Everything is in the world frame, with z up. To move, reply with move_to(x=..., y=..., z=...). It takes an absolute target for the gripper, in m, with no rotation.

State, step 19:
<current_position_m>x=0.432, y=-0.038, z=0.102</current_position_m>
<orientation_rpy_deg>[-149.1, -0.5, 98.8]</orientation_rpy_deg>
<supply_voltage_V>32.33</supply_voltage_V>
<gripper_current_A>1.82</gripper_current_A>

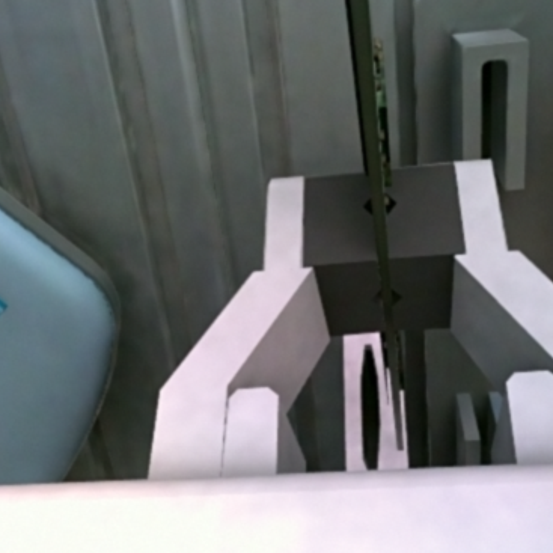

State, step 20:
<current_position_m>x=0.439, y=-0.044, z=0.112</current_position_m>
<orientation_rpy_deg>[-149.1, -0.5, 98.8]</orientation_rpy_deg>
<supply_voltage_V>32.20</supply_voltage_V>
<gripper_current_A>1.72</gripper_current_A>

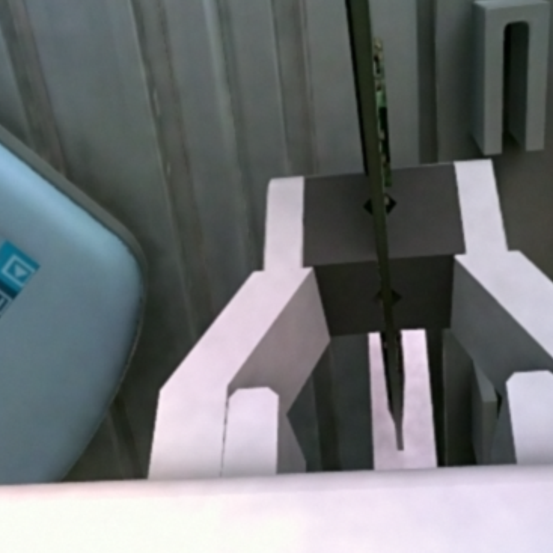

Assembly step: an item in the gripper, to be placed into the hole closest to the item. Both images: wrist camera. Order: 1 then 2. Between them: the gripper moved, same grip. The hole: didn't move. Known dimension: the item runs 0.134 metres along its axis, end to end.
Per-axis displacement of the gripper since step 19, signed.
x=0.007, y=-0.006, z=0.010
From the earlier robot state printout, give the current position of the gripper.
x=0.439, y=-0.044, z=0.112
